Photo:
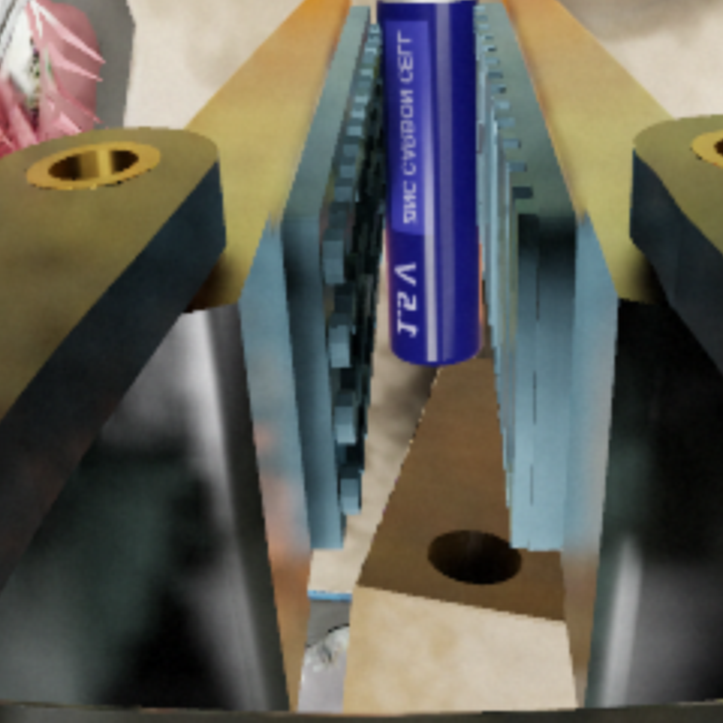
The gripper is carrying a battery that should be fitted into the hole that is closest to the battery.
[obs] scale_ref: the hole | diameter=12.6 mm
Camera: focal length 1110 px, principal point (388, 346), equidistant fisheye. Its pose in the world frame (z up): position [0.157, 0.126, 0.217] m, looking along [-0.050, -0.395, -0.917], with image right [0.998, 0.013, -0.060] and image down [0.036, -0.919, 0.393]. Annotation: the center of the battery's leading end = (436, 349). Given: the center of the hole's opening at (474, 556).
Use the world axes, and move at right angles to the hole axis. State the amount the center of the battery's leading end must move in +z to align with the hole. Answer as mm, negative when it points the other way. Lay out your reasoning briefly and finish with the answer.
Move right ≈ 7.9 mm, along [1.00, -0.07, 0.06]
Move away from the camera ≈ 8.6 mm, along [0.06, 0.00, -1.00]
z: 7.9 × 0.06 + 8.6 × -1.0 = -8.1 mm
So: -8.1
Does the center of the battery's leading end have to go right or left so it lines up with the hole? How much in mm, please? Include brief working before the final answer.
Leading end at (436, 349), hole at (474, 556)
Gap along the axis ≈ 32.2 mm
Pushed straight in, it lands at (408, 586)
Its miss has a component of 61.7 px left
Scale that way ≈ 7.86 px/mm
Offset = 61.7 / 7.86 = 7.8 mm
So: right, 7.8 mm
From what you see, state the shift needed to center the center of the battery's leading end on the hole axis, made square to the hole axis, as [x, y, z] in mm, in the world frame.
[8.3, -0.6, -8.1]
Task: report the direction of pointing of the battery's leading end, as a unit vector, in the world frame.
[0.05, -1.00, -0.01]
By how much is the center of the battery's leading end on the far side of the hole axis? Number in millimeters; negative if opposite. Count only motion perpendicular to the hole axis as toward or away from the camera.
-8.6
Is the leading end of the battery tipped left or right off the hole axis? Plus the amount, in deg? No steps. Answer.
right, 7°
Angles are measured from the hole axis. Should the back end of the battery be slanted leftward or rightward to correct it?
It should be slanted rightward.
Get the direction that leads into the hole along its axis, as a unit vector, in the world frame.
[-0.07, -1.00, 0.00]
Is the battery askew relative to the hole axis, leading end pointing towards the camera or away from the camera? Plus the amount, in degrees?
away, 1°
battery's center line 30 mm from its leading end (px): (429, 79)
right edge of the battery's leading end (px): (482, 350)
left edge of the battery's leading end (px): (389, 348)
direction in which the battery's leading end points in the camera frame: [0.04, 0.92, 0.40]
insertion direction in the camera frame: [-0.09, 0.91, 0.40]
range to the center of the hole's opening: 14.6 cm
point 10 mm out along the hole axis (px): (484, 491)
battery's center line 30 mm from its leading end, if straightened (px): (465, 80)
